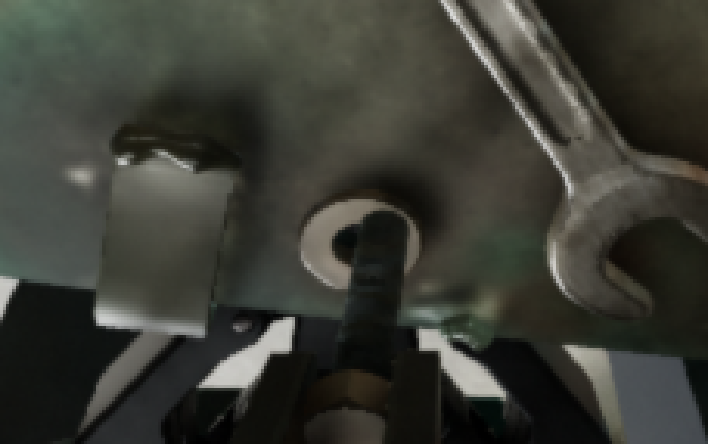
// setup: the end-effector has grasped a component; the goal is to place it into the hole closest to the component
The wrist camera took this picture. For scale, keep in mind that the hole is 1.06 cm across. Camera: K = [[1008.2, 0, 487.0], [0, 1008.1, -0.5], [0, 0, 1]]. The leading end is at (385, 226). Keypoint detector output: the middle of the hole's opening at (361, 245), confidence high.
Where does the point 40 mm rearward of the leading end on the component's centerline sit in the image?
(356, 405)
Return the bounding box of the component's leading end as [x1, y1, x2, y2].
[360, 207, 409, 245]
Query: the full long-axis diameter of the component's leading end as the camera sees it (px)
50 px
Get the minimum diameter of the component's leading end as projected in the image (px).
38 px
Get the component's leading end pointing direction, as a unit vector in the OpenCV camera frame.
[0.02, -0.46, 0.89]
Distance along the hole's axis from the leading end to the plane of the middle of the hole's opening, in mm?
2.7 mm
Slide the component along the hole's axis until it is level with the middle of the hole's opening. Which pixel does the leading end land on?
(385, 216)
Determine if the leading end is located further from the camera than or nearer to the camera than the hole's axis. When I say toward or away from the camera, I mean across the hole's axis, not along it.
Nearer
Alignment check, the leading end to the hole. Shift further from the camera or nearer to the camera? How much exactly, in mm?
Further, 7.0 mm
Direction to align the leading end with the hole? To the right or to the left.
Left
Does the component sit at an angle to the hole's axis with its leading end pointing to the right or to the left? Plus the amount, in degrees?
Right, 5.1 degrees
